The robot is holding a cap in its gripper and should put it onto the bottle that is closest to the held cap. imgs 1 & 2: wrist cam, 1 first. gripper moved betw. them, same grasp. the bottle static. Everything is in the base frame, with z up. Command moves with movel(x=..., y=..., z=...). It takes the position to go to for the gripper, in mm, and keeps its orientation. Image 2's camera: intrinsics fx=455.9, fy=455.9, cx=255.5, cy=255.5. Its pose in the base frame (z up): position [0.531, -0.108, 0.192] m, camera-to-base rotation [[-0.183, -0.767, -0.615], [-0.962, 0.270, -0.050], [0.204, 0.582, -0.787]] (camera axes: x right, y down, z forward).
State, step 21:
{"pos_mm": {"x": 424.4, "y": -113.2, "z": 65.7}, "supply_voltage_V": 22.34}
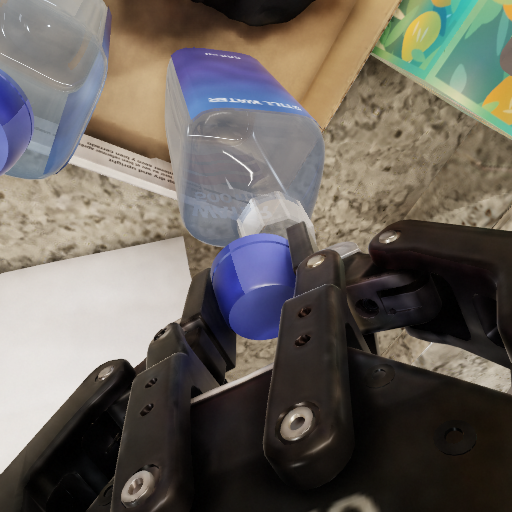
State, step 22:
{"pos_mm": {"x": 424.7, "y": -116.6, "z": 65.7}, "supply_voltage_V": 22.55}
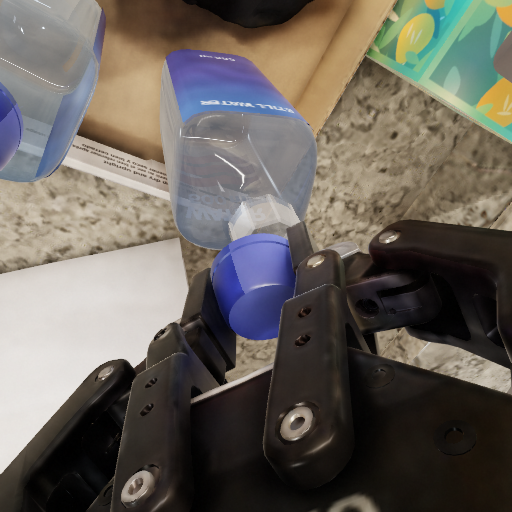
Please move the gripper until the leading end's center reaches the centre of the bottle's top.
movel(x=427.6, y=-124.0, z=62.4)

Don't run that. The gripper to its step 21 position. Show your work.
Now at {"x": 424.7, "y": -116.6, "z": 65.7}
Move by {"x": -0.3, "y": 3.4, "z": 0.0}
x: 424.7 - 0.3 = 424.4
y: -116.6 + 3.4 = -113.2
z: 65.7 + 0.0 = 65.7
Final answer: movel(x=424.4, y=-113.2, z=65.7)

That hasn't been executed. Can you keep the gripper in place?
movel(x=424.7, y=-116.6, z=65.7)
